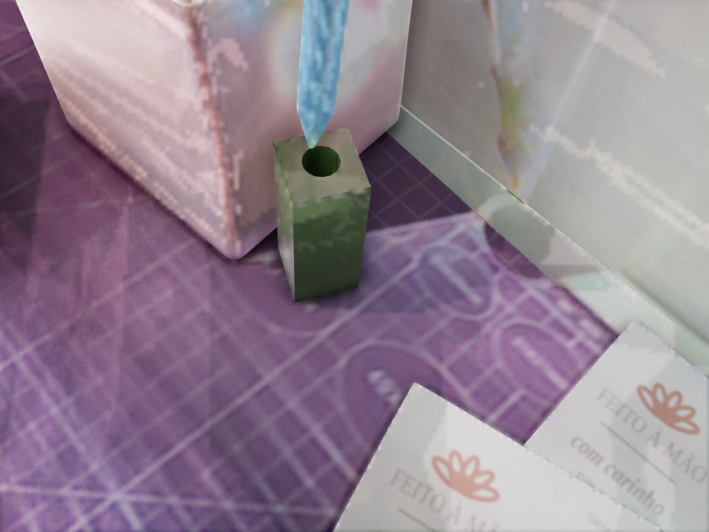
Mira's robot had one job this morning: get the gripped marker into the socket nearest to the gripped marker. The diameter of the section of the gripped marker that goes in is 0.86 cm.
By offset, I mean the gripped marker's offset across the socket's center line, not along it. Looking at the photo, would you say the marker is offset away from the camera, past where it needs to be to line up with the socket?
Yes

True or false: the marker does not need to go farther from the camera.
True

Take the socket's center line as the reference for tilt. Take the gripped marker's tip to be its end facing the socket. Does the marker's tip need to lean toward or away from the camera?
It needs to lean toward the camera.

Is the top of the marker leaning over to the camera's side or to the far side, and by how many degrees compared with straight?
To the camera's side, 2 degrees.

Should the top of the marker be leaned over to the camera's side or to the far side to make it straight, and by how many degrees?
To the far side, 2 degrees.

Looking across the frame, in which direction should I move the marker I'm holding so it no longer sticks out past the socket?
To the right.

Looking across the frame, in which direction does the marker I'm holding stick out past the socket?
To the left.

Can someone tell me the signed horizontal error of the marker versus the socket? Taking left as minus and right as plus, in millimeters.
-3 mm

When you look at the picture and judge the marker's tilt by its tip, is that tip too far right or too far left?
The tip is too far left.

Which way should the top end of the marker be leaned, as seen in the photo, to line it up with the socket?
Left

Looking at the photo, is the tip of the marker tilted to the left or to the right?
To the left.
